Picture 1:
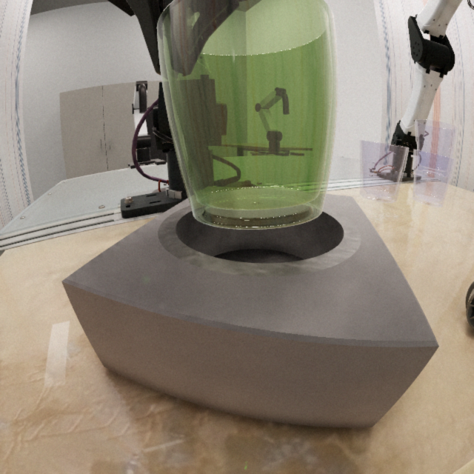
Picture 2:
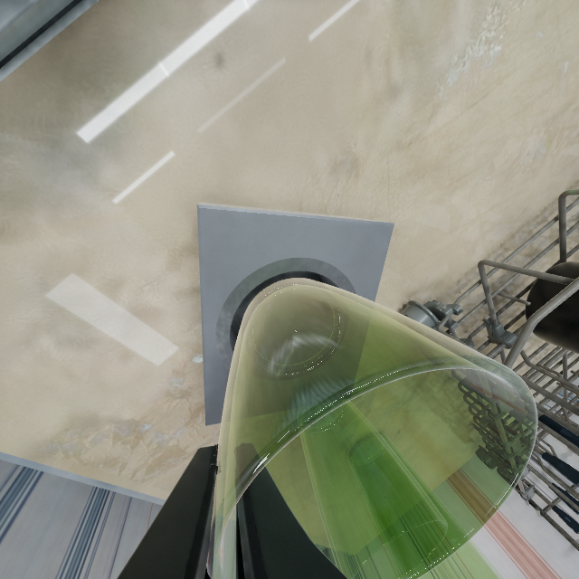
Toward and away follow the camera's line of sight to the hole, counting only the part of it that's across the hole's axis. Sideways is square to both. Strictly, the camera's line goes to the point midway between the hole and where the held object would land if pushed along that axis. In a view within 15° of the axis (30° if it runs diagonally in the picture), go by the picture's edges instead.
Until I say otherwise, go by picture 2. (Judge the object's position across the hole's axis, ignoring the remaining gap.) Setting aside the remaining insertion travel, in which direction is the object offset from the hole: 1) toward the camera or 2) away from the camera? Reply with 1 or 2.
1

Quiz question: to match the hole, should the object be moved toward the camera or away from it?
Away from it

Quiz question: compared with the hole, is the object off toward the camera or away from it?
Toward it

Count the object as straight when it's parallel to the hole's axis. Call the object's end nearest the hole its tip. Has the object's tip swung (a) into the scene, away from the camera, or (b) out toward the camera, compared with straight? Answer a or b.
a
